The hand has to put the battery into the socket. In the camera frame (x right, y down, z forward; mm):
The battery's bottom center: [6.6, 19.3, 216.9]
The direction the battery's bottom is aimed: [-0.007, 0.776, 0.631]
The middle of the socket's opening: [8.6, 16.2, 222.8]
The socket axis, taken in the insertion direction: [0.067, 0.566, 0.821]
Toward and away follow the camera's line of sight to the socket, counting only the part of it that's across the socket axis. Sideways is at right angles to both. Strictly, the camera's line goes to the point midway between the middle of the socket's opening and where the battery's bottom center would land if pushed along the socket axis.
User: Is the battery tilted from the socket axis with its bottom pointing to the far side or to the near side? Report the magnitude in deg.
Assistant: Near side, 16 deg
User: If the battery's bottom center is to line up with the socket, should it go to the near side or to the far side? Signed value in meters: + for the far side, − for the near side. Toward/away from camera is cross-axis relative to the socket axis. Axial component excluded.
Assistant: 0.0058
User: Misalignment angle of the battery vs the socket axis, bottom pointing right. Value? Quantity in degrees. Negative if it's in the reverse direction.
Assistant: -5
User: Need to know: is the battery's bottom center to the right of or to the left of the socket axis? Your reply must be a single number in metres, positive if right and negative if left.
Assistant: -0.0021
